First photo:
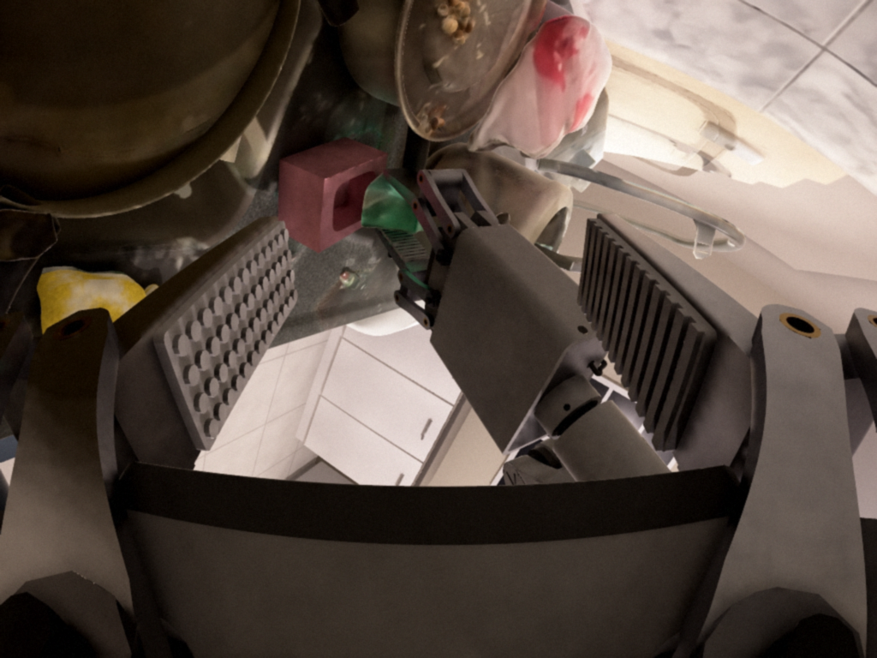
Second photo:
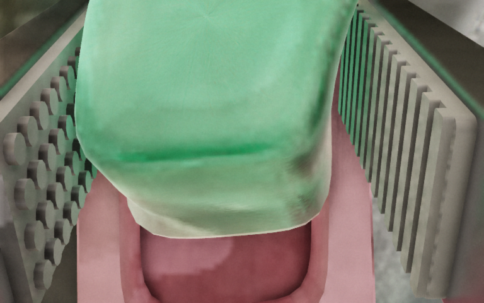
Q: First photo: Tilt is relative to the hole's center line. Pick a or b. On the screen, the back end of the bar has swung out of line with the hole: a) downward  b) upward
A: b
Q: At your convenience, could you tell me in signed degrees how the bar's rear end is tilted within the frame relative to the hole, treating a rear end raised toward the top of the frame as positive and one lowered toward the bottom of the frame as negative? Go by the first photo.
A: +7.1°
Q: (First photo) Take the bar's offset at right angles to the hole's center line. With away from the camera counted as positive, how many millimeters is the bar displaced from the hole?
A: 16 mm
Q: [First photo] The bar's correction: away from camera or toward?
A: Toward the camera.
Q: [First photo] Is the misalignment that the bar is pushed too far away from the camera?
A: Yes
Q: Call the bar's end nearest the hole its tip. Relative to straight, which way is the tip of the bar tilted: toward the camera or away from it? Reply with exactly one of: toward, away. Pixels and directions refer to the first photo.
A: toward
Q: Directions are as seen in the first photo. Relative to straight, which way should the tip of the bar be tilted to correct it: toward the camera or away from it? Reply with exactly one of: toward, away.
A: away
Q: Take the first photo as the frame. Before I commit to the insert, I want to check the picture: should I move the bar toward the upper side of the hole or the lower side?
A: Move it toward the lower side in the picture.
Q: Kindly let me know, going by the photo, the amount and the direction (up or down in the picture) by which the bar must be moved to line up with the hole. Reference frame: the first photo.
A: Down, 9 mm
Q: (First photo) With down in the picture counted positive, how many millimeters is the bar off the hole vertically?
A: -9 mm
